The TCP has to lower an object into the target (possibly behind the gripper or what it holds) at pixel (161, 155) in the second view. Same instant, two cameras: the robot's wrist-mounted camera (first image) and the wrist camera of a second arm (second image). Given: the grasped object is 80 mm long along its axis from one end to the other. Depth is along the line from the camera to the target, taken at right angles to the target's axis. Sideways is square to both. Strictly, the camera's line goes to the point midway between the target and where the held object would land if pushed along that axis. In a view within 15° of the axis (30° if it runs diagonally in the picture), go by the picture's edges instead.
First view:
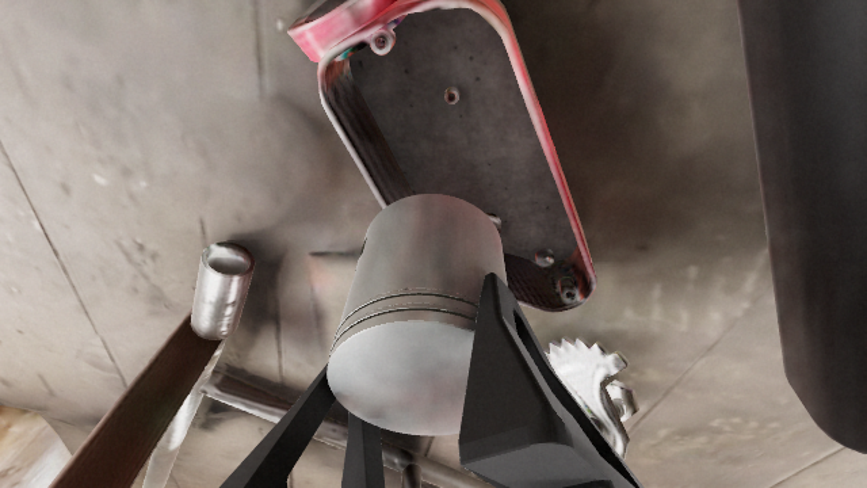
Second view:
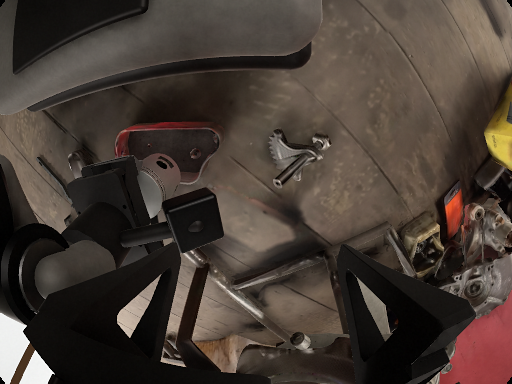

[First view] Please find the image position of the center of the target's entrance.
[472, 200]
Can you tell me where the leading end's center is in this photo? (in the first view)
[432, 253]
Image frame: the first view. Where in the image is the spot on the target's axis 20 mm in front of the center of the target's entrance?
[471, 222]
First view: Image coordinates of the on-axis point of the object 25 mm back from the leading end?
[430, 288]
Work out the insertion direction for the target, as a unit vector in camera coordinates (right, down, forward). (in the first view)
[0.10, -0.61, 0.78]
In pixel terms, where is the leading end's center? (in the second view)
[160, 175]
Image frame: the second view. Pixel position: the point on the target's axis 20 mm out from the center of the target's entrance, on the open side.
[155, 159]
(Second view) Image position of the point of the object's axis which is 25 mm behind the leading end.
[153, 181]
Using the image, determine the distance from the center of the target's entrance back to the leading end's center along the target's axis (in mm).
24.8
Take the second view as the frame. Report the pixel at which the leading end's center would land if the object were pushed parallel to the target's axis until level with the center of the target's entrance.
[166, 168]
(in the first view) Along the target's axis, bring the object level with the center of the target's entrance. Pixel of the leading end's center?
[437, 223]
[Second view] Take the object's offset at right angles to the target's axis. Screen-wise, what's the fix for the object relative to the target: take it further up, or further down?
Take it further up on the screen.
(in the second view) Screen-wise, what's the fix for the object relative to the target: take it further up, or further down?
Take it further up on the screen.
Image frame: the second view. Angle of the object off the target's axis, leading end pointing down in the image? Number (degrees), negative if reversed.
2
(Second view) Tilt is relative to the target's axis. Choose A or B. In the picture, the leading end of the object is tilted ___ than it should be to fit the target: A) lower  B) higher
A
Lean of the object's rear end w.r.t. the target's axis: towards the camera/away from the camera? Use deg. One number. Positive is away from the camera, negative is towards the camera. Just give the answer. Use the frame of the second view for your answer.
-3
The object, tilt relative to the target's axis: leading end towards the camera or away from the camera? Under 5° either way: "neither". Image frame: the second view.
neither
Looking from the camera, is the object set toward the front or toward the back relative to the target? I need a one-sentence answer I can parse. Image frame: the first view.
It is set toward the back.
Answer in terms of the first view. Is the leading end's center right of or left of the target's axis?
Left
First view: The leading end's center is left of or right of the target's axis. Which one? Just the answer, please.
Left
